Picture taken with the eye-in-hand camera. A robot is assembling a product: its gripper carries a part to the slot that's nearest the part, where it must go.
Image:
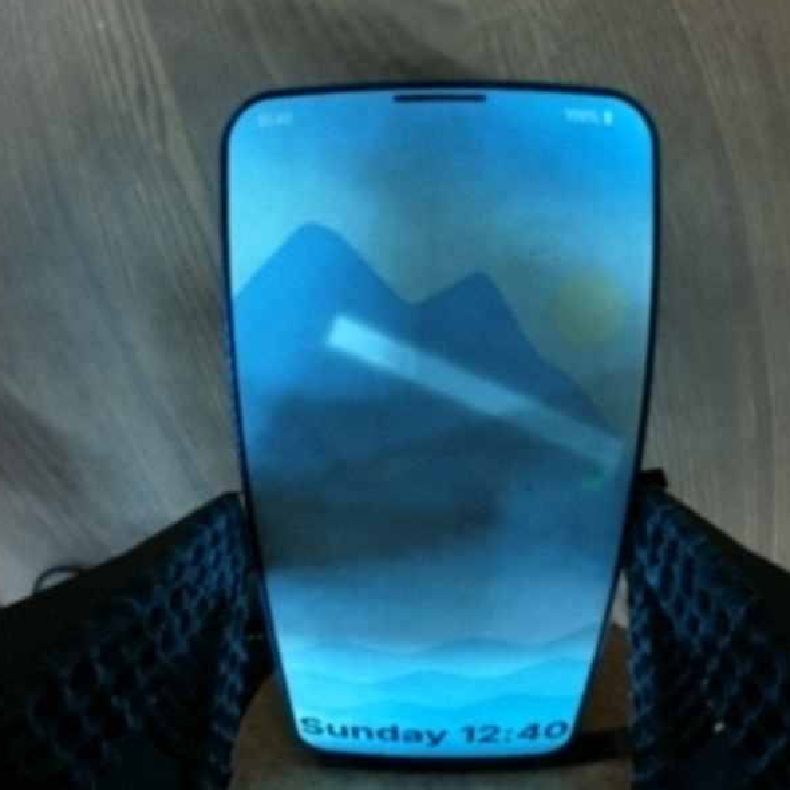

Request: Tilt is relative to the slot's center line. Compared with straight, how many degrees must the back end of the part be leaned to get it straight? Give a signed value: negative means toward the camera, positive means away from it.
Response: -6.6°
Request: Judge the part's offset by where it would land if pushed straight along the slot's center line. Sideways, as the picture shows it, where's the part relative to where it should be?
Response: Too far left
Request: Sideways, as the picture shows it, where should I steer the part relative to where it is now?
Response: Further right
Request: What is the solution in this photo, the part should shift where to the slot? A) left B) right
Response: B
